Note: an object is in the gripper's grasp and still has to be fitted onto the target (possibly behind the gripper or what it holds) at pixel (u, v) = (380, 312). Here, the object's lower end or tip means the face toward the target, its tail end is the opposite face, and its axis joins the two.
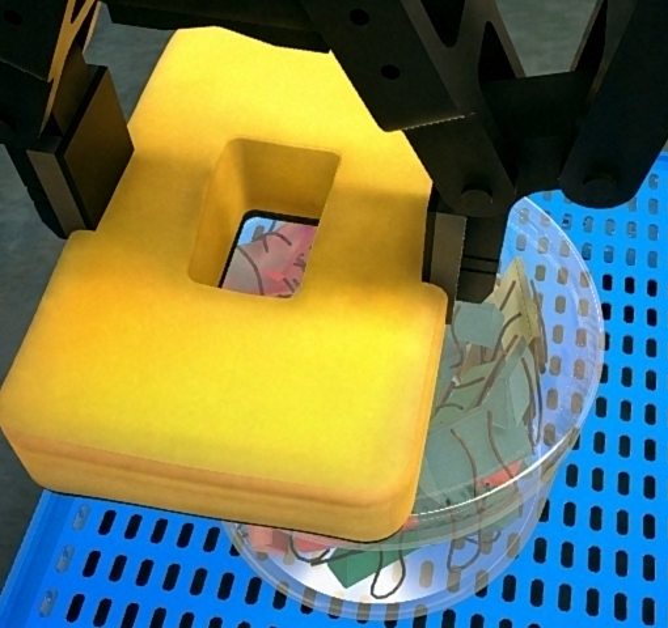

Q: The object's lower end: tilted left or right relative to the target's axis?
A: Left
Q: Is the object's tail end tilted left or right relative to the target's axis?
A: Right
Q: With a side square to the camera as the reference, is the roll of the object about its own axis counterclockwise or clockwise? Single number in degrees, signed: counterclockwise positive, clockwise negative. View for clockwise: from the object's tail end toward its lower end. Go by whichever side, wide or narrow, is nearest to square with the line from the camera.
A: -19
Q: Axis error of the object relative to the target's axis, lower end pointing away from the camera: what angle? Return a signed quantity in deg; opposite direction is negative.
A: -1
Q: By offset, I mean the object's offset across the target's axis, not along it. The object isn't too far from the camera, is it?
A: Yes, it is.
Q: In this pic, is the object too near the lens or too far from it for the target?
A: Too far
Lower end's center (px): [283, 284]
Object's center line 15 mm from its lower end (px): [277, 239]
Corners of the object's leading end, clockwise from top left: [197, 92], [477, 133], [404, 554], [18, 488]
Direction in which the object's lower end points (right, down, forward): [-0.05, 0.58, 0.82]
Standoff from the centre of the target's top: 4.2 mm
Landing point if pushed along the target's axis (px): [284, 295]
